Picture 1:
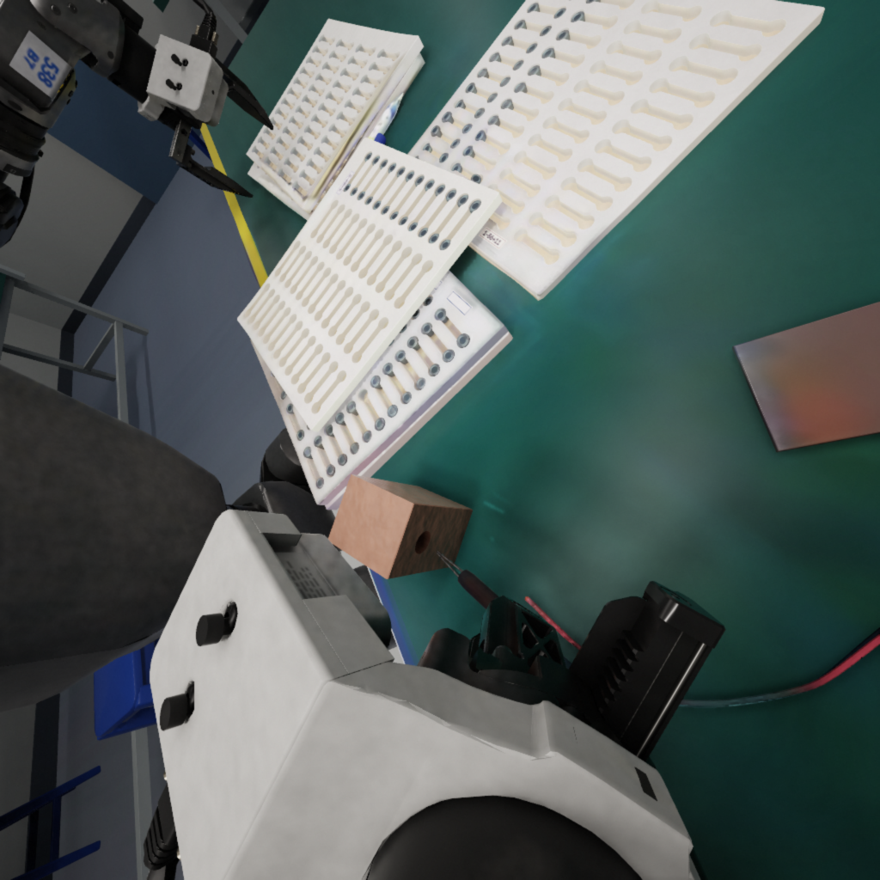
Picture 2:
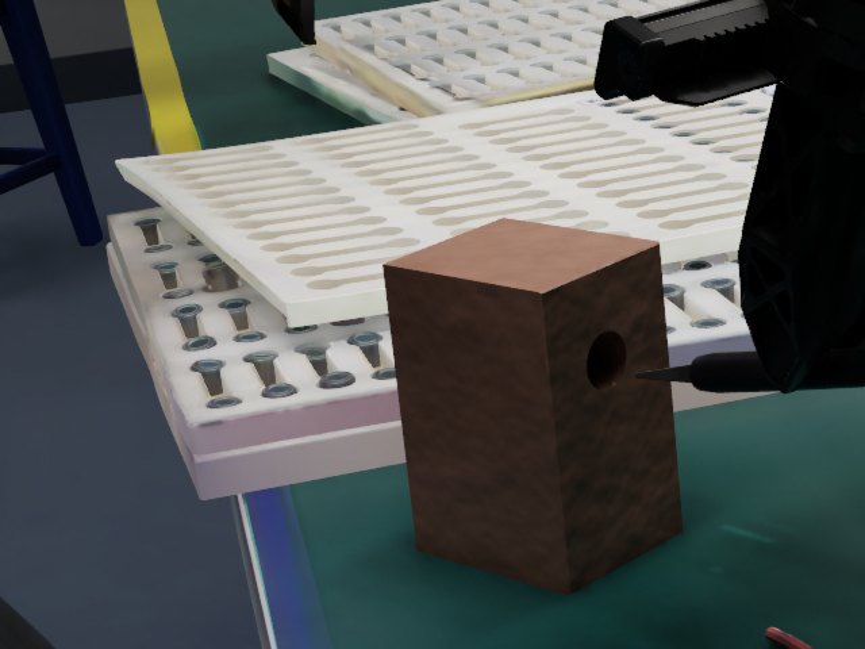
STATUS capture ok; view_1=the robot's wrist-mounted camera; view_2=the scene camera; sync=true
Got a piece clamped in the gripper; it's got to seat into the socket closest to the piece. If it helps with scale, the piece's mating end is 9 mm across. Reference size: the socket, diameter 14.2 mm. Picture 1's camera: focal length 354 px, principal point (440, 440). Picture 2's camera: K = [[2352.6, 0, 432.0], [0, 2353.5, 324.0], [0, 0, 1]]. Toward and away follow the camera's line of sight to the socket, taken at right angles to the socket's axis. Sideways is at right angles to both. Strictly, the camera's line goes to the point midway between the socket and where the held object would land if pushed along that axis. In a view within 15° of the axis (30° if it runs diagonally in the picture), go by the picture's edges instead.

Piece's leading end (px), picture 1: (437, 551)
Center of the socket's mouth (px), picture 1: (422, 542)
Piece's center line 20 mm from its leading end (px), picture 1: (459, 572)
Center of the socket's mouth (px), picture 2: (606, 360)
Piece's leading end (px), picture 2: (637, 375)
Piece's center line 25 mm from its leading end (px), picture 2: (708, 372)
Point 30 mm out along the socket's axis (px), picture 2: (708, 380)
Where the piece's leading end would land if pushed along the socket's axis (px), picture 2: (603, 368)
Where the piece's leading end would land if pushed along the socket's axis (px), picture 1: (423, 544)
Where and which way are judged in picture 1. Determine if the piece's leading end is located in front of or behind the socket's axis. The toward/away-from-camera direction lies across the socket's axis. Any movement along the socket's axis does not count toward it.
Behind
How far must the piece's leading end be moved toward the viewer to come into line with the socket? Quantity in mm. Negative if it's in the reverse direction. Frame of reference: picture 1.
1.9
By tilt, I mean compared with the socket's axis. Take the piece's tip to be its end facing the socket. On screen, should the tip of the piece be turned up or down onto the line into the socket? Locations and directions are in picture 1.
down
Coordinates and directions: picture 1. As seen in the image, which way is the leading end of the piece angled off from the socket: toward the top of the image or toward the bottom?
top
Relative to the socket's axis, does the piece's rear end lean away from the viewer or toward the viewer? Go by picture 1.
Toward
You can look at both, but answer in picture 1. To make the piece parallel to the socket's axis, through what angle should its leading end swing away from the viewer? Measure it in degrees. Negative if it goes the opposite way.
-10.6
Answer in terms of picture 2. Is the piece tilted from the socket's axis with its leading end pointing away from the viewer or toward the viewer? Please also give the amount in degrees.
Away, 13.0°
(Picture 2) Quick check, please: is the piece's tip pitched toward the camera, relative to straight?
No
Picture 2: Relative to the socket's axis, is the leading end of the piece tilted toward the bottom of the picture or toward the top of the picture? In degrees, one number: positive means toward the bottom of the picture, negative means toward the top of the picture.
8.5
